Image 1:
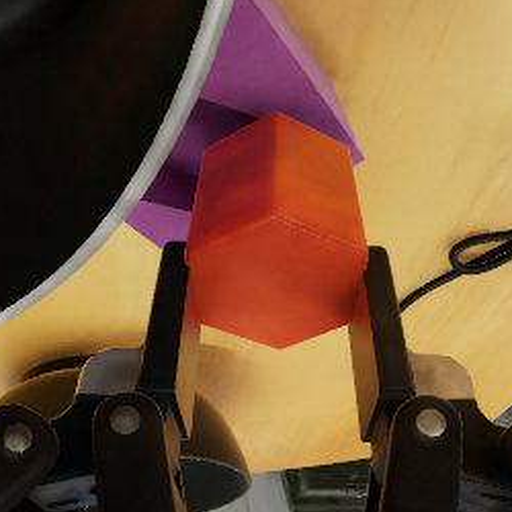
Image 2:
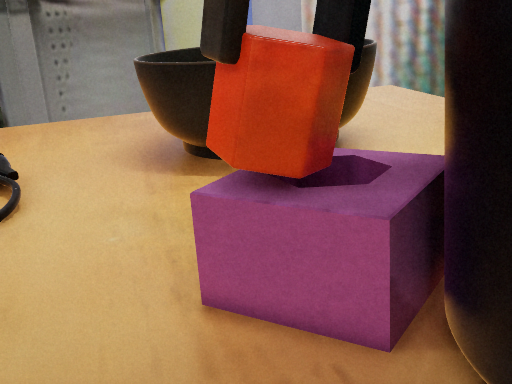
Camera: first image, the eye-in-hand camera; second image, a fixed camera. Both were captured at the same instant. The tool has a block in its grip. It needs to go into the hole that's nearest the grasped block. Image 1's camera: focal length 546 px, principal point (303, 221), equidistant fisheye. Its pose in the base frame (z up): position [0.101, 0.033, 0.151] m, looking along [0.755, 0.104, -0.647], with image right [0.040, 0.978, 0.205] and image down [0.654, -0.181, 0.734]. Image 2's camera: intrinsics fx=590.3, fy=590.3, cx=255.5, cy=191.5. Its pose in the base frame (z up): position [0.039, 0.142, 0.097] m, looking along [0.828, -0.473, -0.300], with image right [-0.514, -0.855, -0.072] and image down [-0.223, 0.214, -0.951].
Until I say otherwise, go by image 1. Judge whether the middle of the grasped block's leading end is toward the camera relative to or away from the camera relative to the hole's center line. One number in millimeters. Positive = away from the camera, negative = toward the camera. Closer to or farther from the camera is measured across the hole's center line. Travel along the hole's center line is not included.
+5.4
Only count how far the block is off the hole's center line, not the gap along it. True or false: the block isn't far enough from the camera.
False
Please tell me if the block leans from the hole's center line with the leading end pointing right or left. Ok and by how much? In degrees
right, 9 degrees
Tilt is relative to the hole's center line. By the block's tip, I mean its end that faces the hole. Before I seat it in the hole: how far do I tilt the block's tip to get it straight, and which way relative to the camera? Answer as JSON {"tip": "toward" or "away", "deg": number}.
{"tip": "toward", "deg": 9}
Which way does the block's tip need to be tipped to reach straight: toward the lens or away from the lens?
Toward the lens, by 9°.
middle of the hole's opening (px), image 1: (194, 159)
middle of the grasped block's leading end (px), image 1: (277, 180)
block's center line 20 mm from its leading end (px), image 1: (277, 229)
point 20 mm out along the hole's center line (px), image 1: (199, 214)
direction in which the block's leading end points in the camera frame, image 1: [-0.04, -0.64, 0.77]
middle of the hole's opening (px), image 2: (328, 170)
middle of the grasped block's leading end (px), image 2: (268, 156)
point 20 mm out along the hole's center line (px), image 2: (326, 112)
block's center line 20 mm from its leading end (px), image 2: (277, 97)
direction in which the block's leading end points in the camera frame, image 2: [-0.15, 0.93, 0.35]
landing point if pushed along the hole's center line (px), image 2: (269, 179)
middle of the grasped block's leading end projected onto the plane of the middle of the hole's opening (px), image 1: (272, 161)
